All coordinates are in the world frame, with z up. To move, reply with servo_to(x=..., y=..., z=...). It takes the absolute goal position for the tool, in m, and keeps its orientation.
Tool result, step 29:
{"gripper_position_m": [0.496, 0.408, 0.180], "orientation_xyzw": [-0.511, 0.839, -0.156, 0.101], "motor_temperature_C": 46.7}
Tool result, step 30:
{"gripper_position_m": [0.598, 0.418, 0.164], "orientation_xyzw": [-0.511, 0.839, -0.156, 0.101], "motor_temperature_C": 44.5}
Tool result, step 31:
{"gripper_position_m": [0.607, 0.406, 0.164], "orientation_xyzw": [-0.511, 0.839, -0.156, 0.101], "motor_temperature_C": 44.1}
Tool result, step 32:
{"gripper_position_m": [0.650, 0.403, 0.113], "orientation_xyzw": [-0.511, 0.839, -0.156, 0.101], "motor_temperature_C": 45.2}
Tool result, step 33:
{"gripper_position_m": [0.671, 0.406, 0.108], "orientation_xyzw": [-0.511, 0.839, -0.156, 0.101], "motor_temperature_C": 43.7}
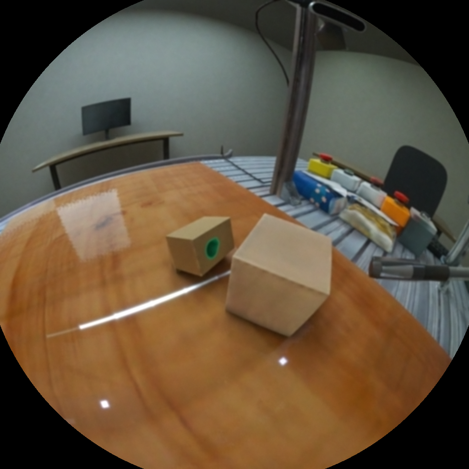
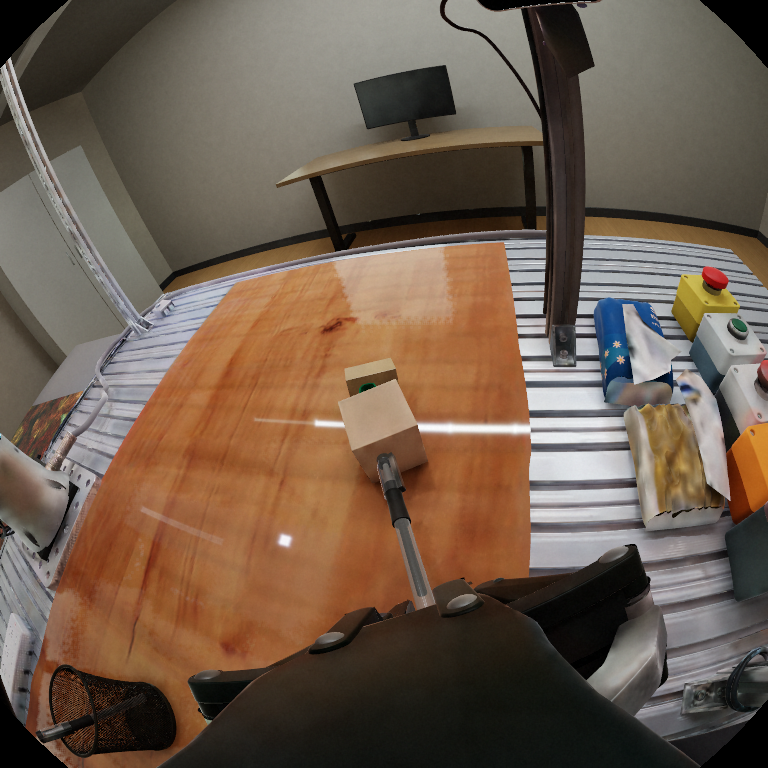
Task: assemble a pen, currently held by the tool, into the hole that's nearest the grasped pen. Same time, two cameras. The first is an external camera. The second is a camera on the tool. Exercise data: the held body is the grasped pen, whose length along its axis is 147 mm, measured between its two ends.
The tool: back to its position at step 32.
servo_to(x=0.650, y=0.403, z=0.113)
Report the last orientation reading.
[-0.511, 0.839, -0.156, 0.101]
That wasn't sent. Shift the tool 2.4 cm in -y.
servo_to(x=0.671, y=0.382, z=0.108)
